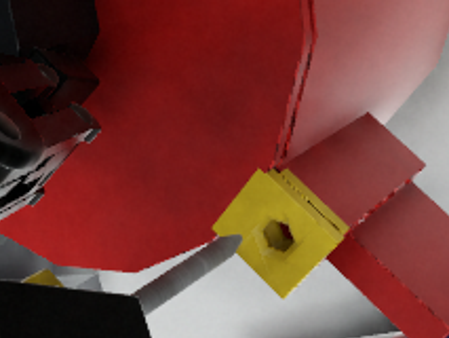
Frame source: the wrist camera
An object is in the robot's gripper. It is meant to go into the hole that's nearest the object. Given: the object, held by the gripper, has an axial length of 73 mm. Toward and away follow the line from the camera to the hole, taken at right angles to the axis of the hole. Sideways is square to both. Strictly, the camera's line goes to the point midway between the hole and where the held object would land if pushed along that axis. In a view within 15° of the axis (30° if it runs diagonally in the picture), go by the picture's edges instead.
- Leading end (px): [239, 237]
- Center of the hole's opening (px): [274, 238]
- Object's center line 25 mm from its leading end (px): [157, 292]
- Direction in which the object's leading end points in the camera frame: [0.61, -0.36, 0.71]
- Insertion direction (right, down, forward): [0.61, -0.38, 0.69]
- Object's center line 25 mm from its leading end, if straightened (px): [156, 294]
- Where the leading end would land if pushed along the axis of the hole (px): [279, 210]

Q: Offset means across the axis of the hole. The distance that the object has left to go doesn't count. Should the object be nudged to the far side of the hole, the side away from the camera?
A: Yes

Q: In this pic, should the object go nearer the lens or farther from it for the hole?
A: Farther
